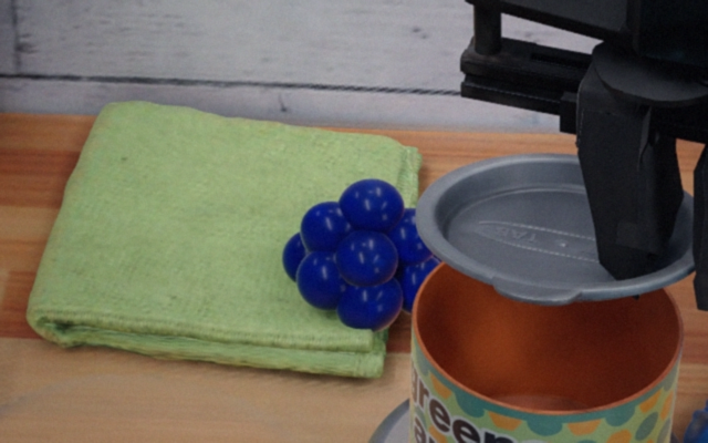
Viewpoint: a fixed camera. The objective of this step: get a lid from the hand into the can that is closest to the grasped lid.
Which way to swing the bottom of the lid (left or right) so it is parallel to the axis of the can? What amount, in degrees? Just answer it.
Left, 1 deg
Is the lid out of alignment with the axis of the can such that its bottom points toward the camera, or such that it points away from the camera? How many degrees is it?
Toward, 11 deg
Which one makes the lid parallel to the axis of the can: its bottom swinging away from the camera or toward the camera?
Away
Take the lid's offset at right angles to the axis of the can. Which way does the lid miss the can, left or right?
right
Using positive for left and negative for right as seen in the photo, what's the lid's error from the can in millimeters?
-2 mm
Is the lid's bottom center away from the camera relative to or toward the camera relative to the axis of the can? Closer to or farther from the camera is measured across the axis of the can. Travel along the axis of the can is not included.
Toward
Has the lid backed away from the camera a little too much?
No
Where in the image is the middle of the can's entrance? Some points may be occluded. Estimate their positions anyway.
[547, 320]
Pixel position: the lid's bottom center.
[562, 245]
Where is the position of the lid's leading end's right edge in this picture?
[684, 256]
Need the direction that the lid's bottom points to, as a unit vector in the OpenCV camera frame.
[-0.03, 0.88, 0.47]
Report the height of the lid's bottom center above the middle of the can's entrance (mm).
28 mm
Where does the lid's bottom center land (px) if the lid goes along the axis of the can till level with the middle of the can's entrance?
[552, 340]
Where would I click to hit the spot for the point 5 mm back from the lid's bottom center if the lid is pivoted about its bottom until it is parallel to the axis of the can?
[564, 227]
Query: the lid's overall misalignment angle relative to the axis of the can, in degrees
11 deg
